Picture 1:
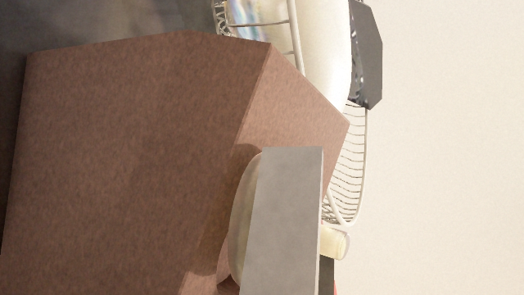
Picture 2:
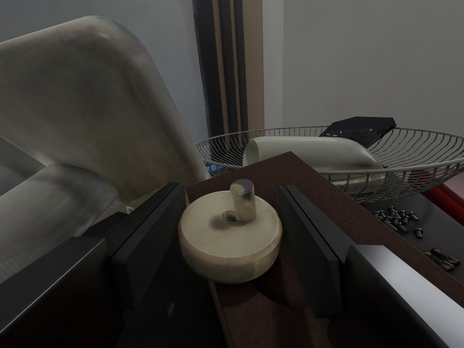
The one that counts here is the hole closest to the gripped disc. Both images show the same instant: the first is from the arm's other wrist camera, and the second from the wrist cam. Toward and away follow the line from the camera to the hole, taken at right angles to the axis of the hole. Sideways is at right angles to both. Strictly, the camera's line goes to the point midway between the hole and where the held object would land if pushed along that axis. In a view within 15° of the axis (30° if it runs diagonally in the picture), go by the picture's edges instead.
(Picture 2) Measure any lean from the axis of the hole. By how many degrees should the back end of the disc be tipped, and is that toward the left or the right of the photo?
4°, toward the left.

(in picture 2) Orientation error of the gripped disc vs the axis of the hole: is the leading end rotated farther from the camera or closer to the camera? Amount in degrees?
Closer, 15°

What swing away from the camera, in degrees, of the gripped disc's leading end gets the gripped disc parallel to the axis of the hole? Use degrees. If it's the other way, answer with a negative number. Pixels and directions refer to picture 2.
15
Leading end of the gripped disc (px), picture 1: (254, 217)
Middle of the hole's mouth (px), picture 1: (255, 246)
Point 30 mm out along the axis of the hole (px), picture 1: (332, 282)
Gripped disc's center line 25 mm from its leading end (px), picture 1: (336, 232)
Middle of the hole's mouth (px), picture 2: (285, 248)
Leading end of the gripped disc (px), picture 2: (230, 238)
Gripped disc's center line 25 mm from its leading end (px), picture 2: (230, 188)
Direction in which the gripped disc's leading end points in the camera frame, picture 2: [-0.01, 0.89, 0.45]
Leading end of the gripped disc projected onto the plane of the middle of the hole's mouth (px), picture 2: (231, 246)
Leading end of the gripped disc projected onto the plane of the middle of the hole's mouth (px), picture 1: (235, 209)
